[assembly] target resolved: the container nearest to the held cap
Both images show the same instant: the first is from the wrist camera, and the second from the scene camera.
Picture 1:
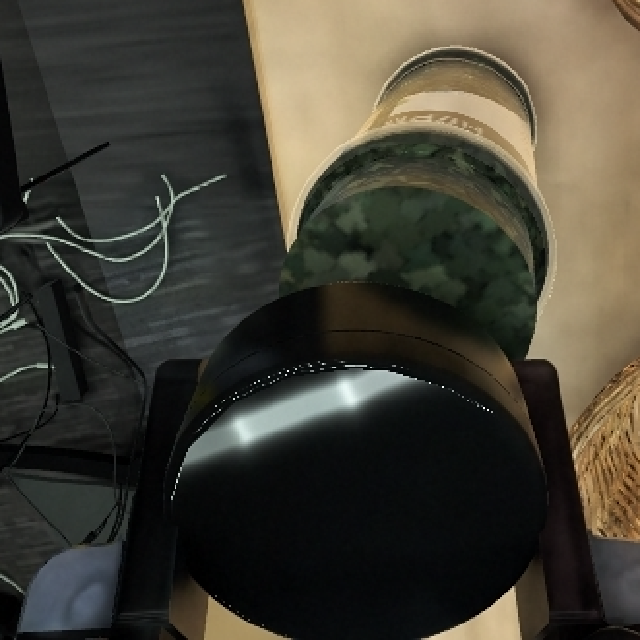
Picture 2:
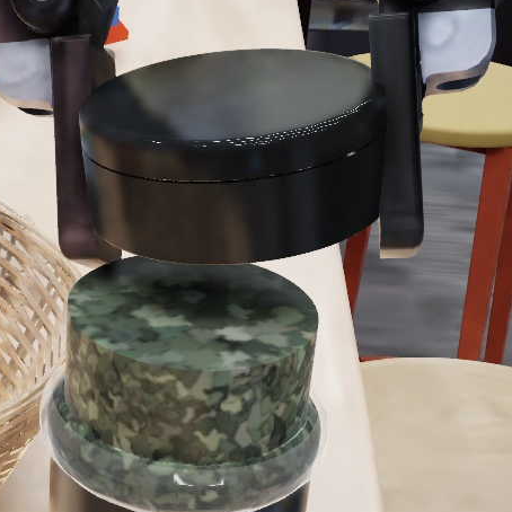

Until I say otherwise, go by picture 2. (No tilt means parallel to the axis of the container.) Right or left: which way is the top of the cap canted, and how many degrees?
Left, 9.0 degrees
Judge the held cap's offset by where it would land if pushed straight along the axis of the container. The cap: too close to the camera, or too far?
Too far
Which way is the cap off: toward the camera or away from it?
Away from the camera, 13 mm.
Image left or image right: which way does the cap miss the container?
Image right
